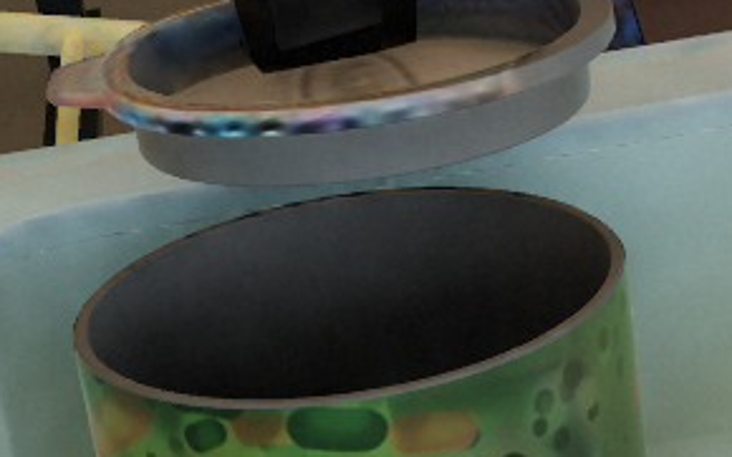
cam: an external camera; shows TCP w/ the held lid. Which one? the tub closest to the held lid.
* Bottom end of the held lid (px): [359, 112]
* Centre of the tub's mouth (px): [348, 284]
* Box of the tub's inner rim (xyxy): [87, 189, 610, 399]
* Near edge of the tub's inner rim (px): [363, 391]
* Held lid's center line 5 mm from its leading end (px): [353, 72]
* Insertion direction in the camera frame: [0.13, 0.92, 0.37]
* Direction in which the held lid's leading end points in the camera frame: [0.12, 0.93, 0.34]
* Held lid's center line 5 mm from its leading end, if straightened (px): [352, 73]
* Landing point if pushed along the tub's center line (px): [372, 200]

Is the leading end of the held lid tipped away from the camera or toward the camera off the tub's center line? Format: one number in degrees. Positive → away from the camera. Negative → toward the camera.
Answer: -2

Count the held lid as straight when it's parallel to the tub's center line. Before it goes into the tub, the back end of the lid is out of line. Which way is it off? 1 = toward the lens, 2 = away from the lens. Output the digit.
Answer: 2

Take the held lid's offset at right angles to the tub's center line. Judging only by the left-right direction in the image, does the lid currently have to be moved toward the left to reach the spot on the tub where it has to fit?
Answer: Yes

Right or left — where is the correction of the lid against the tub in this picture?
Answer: Left

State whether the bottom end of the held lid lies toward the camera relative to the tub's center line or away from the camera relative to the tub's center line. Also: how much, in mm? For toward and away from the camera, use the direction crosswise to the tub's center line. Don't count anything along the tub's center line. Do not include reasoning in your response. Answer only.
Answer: Away, 26 mm
